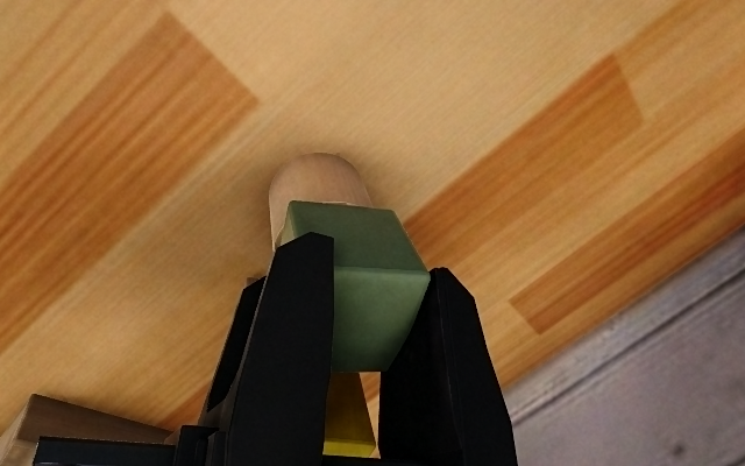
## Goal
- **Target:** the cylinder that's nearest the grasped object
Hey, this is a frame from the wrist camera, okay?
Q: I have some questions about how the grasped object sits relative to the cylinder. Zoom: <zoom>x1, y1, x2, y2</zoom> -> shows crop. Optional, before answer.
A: <zoom>180, 170, 420, 410</zoom>
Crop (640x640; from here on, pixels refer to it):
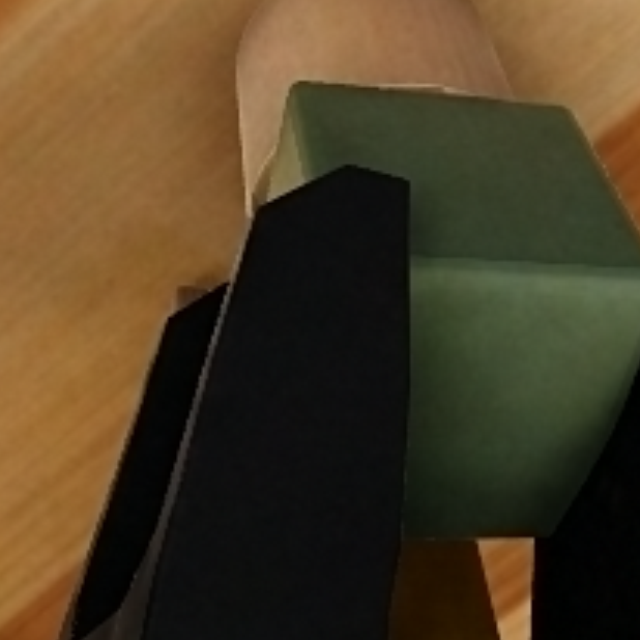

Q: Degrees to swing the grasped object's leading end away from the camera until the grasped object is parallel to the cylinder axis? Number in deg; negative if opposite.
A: -0.3

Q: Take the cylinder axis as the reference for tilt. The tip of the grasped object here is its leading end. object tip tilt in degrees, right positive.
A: -1.6

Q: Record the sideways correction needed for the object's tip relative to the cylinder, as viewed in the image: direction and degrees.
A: Right, 1.6°

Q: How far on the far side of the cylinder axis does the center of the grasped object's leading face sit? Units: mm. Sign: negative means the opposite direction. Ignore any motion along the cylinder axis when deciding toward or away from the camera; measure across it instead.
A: -0.2

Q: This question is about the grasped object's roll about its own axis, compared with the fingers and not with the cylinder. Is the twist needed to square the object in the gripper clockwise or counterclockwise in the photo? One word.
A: clockwise

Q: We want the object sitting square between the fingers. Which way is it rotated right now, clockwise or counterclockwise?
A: Right now it's rotated counterclockwise, by 11.1°.

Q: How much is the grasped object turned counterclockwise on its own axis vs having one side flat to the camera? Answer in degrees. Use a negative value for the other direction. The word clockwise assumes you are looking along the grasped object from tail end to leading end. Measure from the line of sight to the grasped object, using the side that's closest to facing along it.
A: -25.6

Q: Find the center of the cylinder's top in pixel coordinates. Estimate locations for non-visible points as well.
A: x=400, y=215

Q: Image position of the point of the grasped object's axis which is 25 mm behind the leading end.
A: x=459, y=397

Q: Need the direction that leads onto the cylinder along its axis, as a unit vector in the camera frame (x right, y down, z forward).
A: [-0.21, -0.54, 0.81]

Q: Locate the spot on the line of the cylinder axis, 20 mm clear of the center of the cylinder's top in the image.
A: x=435, y=352

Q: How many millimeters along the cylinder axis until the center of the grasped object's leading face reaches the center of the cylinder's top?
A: 1.2 mm

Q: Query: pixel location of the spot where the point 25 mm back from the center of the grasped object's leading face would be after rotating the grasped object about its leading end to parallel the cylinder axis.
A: x=451, y=401

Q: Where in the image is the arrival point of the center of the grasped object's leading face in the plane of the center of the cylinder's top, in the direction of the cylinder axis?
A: x=403, y=212
